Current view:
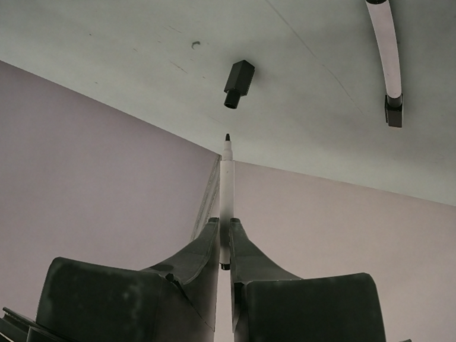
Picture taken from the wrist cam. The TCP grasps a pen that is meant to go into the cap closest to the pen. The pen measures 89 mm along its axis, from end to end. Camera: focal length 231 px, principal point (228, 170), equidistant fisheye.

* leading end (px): (227, 133)
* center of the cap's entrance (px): (230, 106)
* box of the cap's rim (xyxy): [224, 103, 235, 108]
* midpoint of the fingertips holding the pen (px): (226, 214)
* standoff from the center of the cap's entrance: 18 mm
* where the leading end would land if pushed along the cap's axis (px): (235, 108)
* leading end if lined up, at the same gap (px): (222, 131)
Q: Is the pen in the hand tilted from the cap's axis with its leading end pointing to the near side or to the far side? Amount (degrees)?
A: 2 degrees to the far side
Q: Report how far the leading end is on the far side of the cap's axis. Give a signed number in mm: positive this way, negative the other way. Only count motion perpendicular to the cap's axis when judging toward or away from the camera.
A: 2
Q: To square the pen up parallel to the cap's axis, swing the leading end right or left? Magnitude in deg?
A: 16 degrees right
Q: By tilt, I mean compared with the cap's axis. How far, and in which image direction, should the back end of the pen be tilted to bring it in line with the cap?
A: 16° to the left
